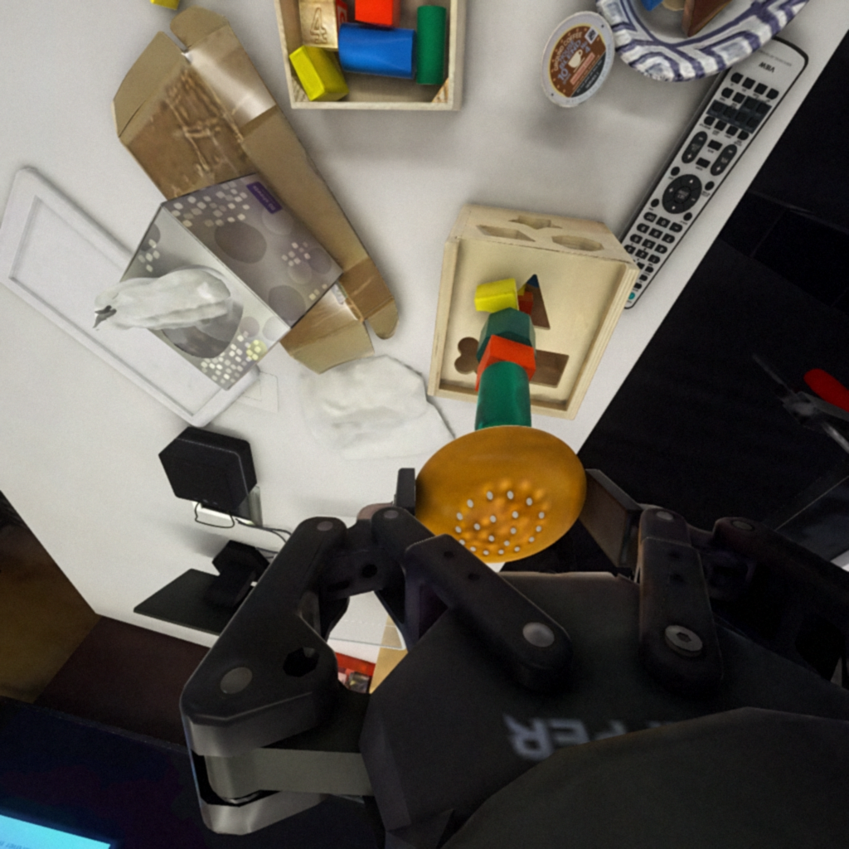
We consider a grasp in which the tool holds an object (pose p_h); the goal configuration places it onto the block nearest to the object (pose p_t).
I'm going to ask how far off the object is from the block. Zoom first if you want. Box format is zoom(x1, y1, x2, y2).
zoom(370, 280, 670, 580)
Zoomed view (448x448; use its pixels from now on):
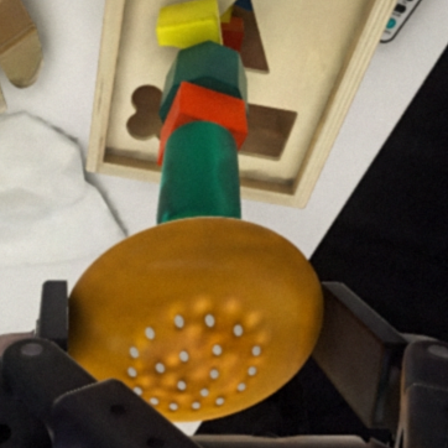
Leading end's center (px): (187, 317)
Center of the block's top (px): (197, 245)
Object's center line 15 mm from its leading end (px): (200, 358)
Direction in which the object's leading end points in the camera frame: [-0.07, -0.58, 0.81]
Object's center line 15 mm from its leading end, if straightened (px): (185, 360)
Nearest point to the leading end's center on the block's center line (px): (195, 342)
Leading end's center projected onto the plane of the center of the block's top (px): (191, 221)
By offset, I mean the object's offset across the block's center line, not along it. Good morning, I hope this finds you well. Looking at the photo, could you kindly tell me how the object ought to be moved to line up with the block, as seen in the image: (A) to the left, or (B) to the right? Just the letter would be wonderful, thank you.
B
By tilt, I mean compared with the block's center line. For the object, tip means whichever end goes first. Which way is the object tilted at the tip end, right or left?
Left
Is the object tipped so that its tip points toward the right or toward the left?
Its tip points toward the left.
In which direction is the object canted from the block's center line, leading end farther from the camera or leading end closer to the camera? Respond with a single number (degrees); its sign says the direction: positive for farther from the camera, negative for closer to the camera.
3
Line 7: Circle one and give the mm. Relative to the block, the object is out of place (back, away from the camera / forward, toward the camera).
Forward, toward the camera, 10.8 mm
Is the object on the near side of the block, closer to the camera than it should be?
Yes
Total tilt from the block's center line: 15°
